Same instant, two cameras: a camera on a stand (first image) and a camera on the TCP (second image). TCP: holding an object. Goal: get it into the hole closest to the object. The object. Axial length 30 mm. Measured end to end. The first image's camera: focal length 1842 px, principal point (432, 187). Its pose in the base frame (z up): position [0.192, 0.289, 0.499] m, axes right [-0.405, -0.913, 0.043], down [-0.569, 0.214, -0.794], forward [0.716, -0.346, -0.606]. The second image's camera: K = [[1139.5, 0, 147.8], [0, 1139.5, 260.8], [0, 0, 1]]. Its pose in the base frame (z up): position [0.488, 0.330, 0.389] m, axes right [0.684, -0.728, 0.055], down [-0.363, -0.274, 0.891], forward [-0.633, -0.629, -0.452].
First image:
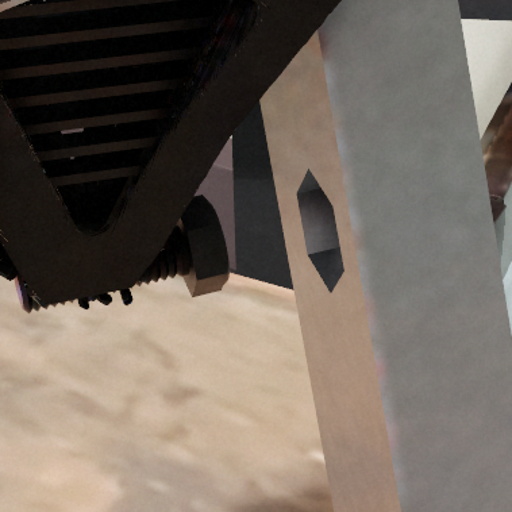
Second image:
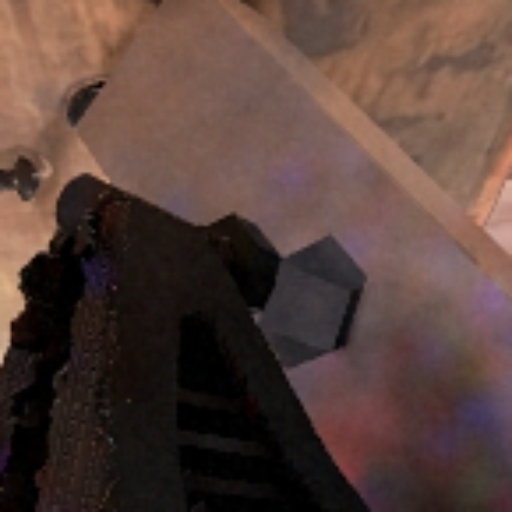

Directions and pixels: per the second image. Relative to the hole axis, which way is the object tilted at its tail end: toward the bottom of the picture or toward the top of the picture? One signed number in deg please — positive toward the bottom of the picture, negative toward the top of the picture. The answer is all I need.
-2

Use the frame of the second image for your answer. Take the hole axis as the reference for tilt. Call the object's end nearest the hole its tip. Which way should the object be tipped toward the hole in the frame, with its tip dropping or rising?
rising

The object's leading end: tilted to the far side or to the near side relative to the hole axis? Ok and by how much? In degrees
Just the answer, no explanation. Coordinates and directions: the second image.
0°

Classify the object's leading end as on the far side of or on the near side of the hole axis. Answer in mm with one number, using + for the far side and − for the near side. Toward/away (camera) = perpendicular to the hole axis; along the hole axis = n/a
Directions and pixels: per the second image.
-2.0
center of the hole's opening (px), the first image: (319, 231)
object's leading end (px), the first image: (216, 241)
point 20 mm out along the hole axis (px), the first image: (195, 260)
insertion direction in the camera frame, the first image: [0.91, -0.21, 0.34]
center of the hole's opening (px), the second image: (309, 301)
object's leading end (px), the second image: (242, 278)
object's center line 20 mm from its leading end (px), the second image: (134, 230)
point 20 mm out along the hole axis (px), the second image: (214, 263)
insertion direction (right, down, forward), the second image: [0.73, 0.28, 0.63]
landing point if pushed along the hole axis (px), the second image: (318, 308)
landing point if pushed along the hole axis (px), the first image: (316, 218)

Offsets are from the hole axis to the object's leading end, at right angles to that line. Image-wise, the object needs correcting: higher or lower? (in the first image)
Lower

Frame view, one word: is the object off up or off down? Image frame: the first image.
up
